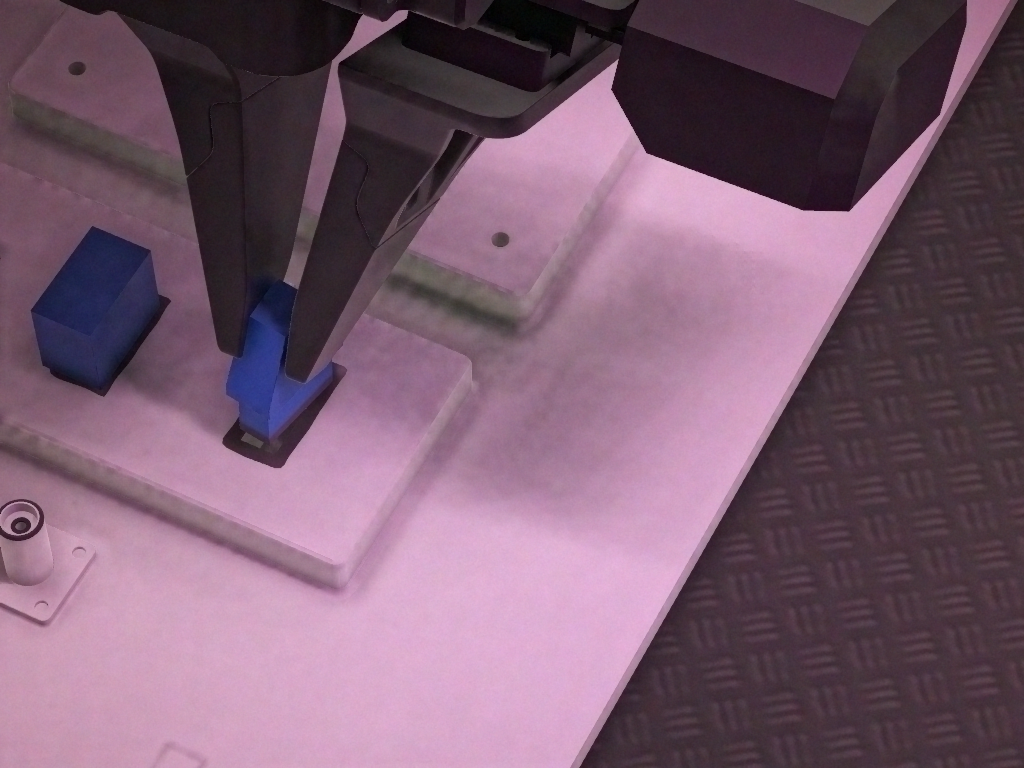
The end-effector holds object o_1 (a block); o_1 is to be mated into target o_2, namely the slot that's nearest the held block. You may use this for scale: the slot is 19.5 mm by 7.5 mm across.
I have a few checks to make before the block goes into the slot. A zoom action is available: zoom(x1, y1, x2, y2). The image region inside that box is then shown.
zoom(150, 200, 430, 480)
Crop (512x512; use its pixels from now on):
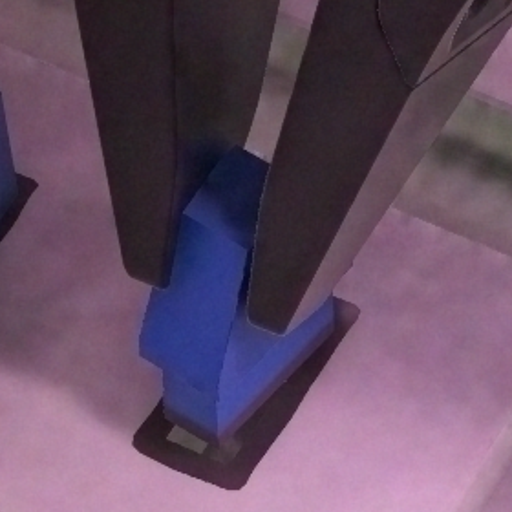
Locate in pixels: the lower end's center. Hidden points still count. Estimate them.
(249, 374)
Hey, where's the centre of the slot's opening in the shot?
(245, 378)
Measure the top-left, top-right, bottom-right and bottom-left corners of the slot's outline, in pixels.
(260, 290), (327, 319), (229, 467), (160, 437)
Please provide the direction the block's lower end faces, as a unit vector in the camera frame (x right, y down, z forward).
[-0.02, 0.64, 0.77]
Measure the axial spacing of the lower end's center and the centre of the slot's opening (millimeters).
2
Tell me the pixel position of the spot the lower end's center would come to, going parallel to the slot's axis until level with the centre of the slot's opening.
(250, 383)
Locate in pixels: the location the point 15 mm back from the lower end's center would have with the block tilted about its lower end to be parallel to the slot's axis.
(240, 282)
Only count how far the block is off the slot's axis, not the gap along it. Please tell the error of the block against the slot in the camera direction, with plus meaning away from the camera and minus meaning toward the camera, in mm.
-1 mm
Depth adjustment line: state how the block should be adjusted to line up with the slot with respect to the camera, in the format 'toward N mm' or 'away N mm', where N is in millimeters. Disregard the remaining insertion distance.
away 1 mm
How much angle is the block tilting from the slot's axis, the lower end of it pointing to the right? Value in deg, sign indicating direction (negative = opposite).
-2.2
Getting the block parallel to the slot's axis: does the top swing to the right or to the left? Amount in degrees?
2.2° left
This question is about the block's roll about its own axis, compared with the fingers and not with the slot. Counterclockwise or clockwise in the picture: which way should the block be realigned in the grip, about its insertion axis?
counterclockwise
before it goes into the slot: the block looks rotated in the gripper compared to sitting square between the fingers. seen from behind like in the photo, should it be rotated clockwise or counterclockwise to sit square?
counterclockwise
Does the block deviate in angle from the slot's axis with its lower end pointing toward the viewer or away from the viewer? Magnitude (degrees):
4.2° toward
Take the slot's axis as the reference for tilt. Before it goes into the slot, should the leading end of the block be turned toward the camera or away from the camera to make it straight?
away
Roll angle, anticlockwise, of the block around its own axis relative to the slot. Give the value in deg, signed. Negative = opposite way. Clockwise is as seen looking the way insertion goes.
-8.0
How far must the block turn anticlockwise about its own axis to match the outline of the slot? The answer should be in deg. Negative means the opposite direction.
8.0
